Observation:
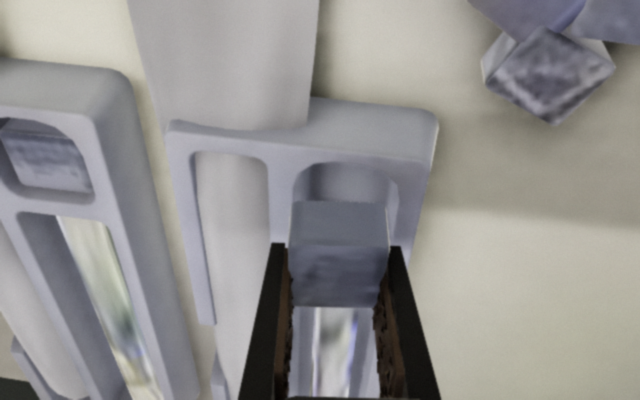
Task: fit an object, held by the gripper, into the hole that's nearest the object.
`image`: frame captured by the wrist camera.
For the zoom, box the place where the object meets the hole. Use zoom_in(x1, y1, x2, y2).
zoom_in(150, 0, 510, 360)
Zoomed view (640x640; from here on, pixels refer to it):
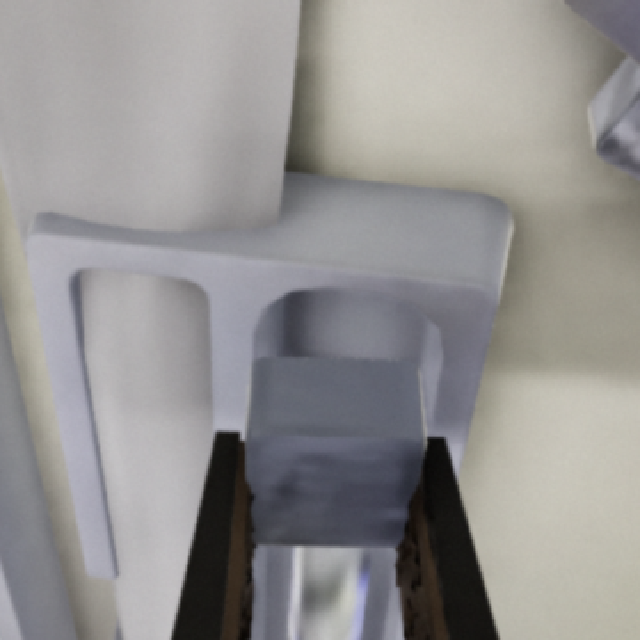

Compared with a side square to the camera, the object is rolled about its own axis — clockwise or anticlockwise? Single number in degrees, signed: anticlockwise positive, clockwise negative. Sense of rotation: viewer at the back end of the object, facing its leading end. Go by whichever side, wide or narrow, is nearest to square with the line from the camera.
-4

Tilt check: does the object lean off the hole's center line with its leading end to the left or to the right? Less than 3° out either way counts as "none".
left

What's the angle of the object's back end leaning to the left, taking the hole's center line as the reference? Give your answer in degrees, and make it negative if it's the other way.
-8

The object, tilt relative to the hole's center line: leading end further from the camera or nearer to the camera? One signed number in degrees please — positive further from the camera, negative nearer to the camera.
-5

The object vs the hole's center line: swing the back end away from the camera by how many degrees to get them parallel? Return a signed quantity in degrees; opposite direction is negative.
-5

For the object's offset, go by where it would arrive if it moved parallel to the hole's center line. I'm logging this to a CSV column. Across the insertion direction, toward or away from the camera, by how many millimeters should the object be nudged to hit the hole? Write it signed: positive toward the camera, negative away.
-16.7

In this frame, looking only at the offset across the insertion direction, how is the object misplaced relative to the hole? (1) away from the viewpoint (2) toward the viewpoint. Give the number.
2
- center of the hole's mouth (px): [345, 374]
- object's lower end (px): [330, 413]
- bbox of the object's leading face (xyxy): [249, 349, 420, 469]
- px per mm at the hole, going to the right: 4.9
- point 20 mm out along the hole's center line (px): [334, 447]
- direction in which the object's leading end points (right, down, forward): [0.01, -0.74, 0.67]
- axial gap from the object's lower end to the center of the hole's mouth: 27.6 mm
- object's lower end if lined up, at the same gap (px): [330, 477]
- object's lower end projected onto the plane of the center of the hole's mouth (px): [346, 311]
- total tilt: 9°
